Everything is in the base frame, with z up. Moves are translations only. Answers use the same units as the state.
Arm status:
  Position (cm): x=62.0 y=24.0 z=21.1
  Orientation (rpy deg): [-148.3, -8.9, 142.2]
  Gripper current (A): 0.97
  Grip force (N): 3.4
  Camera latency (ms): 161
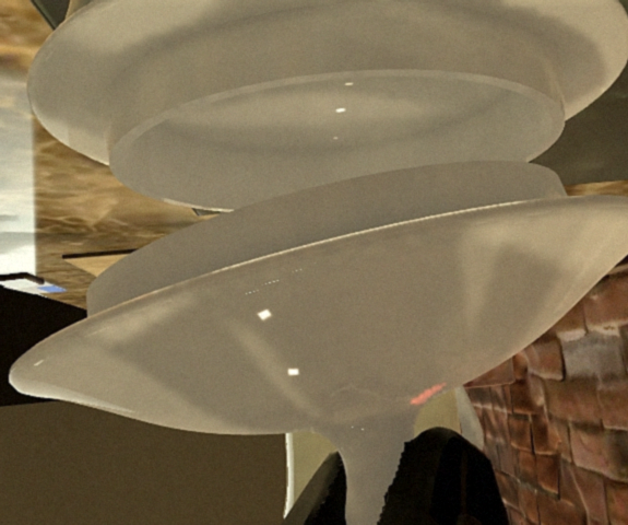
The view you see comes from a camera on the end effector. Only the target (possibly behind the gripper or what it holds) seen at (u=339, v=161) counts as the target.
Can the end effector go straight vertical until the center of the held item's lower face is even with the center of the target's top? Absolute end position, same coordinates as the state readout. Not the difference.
x=62.0 y=24.0 z=19.5
